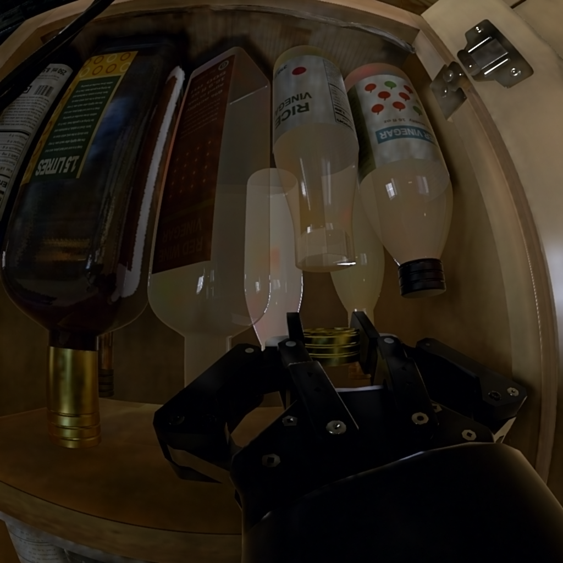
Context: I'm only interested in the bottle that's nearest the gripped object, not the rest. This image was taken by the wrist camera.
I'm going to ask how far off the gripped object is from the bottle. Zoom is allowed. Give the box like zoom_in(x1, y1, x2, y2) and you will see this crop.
zoom_in(250, 240, 420, 410)
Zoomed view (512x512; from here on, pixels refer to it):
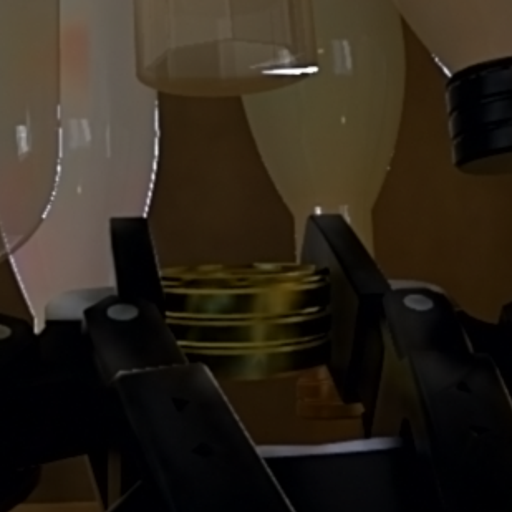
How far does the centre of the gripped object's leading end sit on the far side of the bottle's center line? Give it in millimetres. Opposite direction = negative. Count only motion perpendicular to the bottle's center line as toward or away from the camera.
15
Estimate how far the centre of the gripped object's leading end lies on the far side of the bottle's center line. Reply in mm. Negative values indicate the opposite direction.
15
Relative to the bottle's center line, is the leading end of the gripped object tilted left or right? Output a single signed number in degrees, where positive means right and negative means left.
1
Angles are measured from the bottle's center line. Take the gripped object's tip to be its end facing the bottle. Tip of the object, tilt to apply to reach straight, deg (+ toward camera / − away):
-8°
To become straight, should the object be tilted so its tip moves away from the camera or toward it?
It should be tilted so its tip moves away from the camera.
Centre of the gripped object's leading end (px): [237, 269]
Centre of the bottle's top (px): [227, 71]
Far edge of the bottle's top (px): [228, 96]
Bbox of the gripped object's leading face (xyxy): [145, 263, 330, 276]
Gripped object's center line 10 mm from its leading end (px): [238, 323]
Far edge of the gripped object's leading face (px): [237, 264]
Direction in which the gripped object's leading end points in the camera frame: [-0.02, -0.99, 0.11]
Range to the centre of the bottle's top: 15.2 cm
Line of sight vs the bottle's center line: 73°
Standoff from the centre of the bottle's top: 34 mm
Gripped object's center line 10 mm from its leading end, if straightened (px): [239, 323]
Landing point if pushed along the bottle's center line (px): [229, 94]
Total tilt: 8°
